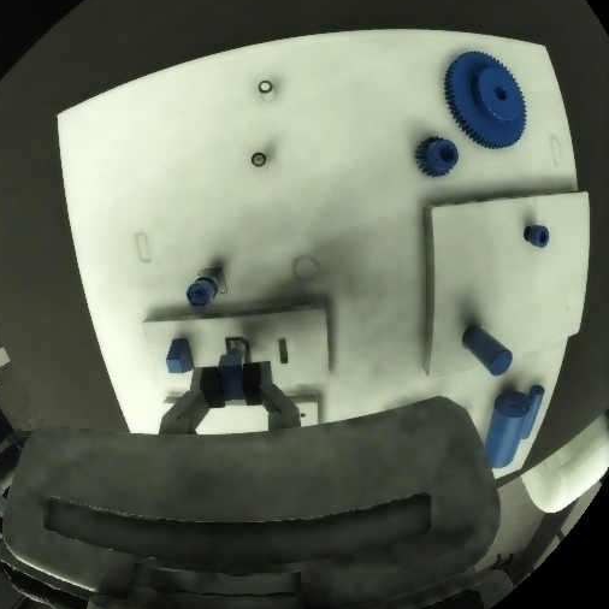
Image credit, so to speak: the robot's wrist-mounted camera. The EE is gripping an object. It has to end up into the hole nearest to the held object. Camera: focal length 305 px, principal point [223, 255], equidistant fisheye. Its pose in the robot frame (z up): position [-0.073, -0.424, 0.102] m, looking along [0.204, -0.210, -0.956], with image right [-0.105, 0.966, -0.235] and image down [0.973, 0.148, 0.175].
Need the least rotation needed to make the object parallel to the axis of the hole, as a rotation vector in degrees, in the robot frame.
[6, 4, 0]

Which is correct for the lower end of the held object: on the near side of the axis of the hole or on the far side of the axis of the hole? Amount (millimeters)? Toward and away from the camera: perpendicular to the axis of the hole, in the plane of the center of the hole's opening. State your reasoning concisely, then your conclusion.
Leading end at [236, 361], hole at [239, 353]
Gap along the axis ≈ 10.6 mm
Pushed straight in, it lands at [240, 353]
Its miss has a component of 0.4 px to the near side
Scale that way ≈ 1.38 px/mm
Offset = 0.4 / 1.38 = 0.3 mm
Final answer: 0.3 mm to the near side

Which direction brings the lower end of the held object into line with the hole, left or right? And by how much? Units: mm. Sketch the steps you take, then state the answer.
Leading end at [236, 361], hole at [239, 353]
Gap along the axis ≈ 10.6 mm
Pushed straight in, it lands at [240, 353]
Its miss has a component of 0.8 px right
Scale that way ≈ 1.62 px/mm
Offset = 0.8 / 1.62 = 0.5 mm
Final answer: 0.5 mm left

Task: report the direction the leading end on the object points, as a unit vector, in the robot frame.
[0.07, -0.11, -0.99]

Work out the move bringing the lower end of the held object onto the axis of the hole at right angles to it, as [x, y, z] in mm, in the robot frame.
[0.2, -0.6, 0.0]

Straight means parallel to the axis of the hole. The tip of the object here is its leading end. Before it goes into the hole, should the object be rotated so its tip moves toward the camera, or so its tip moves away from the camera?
It should be rotated so its tip moves toward the camera.

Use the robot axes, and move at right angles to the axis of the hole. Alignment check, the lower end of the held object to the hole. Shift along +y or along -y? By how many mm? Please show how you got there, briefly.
Move right ≈ -0.5 mm, along [0.20, 0.98, 0.00]
Move to the far side ≈ 0.3 mm, along [0.98, -0.20, 0.00]
y: -0.5 × 0.98 + 0.3 × -0.2 = -0.6 mm
Final answer: 0.6 mm -y

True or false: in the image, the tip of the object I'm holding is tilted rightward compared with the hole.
False

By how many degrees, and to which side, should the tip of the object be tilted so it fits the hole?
6° to the right

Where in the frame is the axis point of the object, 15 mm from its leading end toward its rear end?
[234, 374]

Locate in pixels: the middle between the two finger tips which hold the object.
[234, 369]

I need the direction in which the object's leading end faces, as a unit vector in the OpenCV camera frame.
[0.12, -0.13, 0.99]
